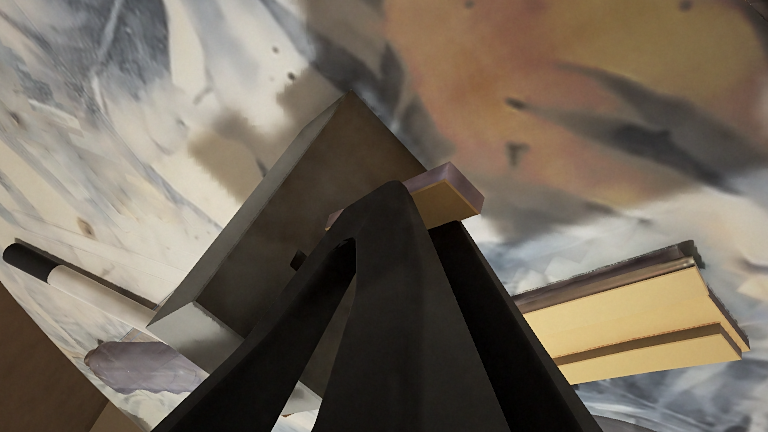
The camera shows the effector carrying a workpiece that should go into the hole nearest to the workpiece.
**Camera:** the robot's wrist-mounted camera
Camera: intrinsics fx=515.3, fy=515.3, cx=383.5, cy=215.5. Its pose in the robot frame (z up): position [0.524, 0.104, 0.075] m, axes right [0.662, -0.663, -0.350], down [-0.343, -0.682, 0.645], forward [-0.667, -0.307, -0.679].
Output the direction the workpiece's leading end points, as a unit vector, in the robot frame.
[-1.00, 0.08, -0.04]

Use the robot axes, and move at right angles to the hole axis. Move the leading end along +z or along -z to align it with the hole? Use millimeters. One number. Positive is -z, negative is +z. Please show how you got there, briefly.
Move toward the bottom of the picture ≈ 4.3 mm, along [0.00, -0.90, 0.43]
Move to the far side ≈ -8.1 mm, along [0.00, -0.43, -0.90]
z: 4.3 × 0.43 + -8.1 × -0.9 = 9.1 mm
=> -9.1

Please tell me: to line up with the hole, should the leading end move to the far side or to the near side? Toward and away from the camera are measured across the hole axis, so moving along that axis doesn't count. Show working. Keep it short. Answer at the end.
Leading end at (340, 236), hole at (312, 273)
Gap along the axis ≈ 3.9 mm
Pushed straight in, it lands at (329, 242)
Its miss has a component of 28.8 px to the far side
Scale that way ≈ 3.57 px/mm
Offset = 28.8 / 3.57 = 8.1 mm
=> Near side

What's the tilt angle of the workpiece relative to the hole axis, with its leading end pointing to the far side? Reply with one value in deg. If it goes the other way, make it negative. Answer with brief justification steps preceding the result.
If it were straight, the workpiece would be seen about 43° from end-on
It's seen about 43° from end-on
Its rear end leans 43 - 43 = 0°
=> 0

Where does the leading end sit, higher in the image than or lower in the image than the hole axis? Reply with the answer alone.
Higher

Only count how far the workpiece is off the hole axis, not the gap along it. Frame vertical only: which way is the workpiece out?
Toward the top

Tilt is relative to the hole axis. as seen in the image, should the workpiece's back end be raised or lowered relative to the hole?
it should be raised.

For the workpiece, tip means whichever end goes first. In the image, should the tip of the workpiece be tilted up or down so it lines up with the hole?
down

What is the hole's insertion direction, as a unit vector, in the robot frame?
[-1.00, 0.00, 0.00]

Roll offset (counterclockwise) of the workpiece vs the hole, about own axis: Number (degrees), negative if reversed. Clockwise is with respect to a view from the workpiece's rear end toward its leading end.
8

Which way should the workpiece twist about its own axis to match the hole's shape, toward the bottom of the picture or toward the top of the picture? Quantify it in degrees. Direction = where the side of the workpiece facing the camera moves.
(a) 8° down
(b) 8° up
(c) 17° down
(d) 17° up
b

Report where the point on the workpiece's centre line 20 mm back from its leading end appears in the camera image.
(407, 212)

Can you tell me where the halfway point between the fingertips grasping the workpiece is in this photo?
(400, 211)

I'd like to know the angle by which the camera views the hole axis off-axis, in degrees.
38

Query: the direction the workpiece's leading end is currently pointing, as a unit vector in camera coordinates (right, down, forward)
[-0.70, 0.26, 0.66]
